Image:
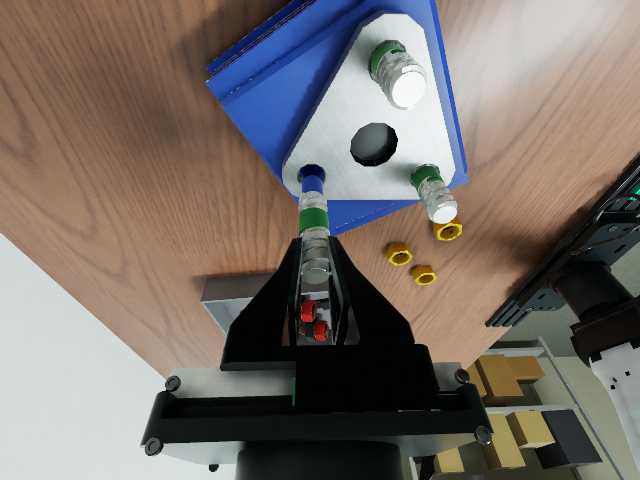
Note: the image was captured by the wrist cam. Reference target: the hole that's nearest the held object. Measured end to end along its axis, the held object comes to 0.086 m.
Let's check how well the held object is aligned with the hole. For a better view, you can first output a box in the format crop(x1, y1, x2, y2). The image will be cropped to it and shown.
crop(250, 150, 350, 250)
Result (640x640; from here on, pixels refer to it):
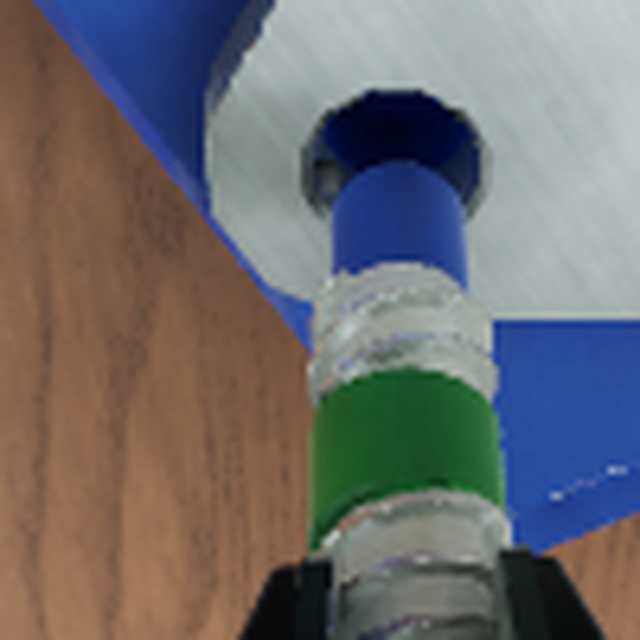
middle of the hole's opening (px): (395, 172)
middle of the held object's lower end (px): (397, 204)
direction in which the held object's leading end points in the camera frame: [-0.04, -0.76, 0.65]
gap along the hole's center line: 8 mm
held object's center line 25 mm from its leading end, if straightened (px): (400, 335)
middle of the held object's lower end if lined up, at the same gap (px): (396, 211)
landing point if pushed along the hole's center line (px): (396, 165)
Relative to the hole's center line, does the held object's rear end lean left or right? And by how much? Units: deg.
0 deg
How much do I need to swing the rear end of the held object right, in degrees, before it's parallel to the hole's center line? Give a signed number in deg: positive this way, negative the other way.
0
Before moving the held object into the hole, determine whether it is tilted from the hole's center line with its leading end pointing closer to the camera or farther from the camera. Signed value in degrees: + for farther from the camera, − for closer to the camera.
-4
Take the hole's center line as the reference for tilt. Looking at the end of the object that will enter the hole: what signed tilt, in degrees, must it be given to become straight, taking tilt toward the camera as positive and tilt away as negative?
-4°
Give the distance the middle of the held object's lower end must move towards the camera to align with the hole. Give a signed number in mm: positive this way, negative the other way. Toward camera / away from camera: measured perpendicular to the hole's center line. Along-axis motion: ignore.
-1
